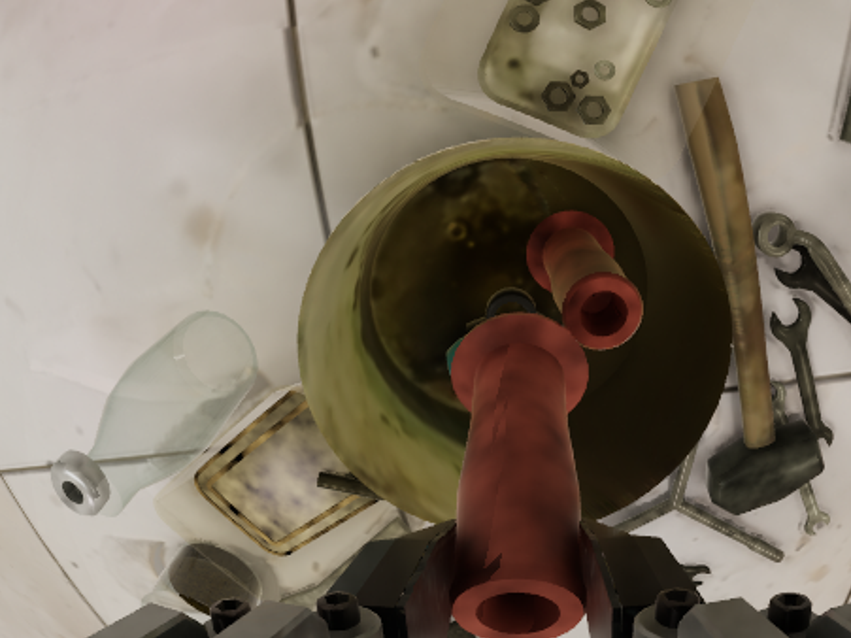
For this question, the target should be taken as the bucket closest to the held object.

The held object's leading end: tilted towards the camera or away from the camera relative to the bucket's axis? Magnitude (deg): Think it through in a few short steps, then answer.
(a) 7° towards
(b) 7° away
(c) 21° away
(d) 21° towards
Leading end at [519, 371]
50 mm back along its center line: [518, 485]
If it were straight, that would be at [530, 466]
The difference has a component of 18.6 px away from the camera
At about 3.27 px/mm, that's 18.6 / 3.27 = 5.7 mm
Its rear end leans asin(5.7 / 50) = 7° that way, so its leading end points towards the camera
So: a

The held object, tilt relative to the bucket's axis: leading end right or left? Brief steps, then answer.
Leading end at [519, 371]
50 mm back along its center line: [518, 485]
If it were straight, that would be at [530, 466]
The difference has a component of 13.8 px left
At about 4.18 px/mm, that's 13.8 / 4.18 = 3.3 mm
Its rear end leans asin(3.3 / 50) = 4° that way, so its leading end points right
So: Right

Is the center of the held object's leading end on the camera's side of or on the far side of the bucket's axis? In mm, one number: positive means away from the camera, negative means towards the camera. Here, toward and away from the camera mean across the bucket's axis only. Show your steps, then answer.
Leading end at [519, 371], bucket at [518, 371]
Gap along the axis ≈ 21.0 mm
Pushed straight in, it lands at [516, 344]
Its miss has a component of 27.5 px towards the camera
Scale that way ≈ 2.53 px/mm
Offset = 27.5 / 2.53 = 10.9 mm
So: -10.9
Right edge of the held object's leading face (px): [586, 366]
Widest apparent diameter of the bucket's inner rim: 429 px
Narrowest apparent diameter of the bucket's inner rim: 389 px
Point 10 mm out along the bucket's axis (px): [519, 384]
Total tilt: 8°
